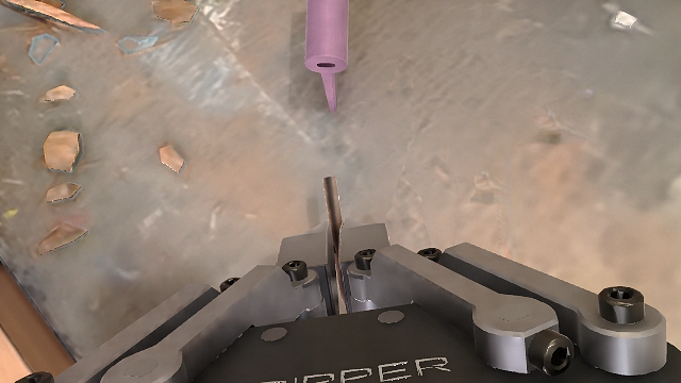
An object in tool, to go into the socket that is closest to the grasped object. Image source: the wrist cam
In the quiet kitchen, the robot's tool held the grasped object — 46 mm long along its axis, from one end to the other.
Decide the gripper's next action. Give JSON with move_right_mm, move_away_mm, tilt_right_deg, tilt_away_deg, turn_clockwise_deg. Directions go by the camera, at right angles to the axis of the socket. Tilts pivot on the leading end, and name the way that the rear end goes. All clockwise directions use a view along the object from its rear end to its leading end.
{"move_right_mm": -1.9, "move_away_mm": -7.8, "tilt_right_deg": -10, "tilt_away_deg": 2, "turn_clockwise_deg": 0}
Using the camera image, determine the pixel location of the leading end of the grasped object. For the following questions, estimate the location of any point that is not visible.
[329, 176]
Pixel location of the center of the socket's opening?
[326, 65]
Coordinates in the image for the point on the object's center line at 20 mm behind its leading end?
[338, 234]
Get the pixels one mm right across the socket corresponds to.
3.0
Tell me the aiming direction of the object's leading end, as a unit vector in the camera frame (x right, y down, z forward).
[-0.16, -0.97, 0.20]
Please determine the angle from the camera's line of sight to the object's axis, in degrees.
77°
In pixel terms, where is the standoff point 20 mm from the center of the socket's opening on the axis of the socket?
[324, 121]
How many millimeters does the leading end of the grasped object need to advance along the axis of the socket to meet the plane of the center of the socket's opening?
37 mm
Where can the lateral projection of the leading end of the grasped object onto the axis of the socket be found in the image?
[323, 171]
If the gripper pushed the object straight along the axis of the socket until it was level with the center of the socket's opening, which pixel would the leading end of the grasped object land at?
[331, 74]
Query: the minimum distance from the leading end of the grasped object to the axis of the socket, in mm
8 mm
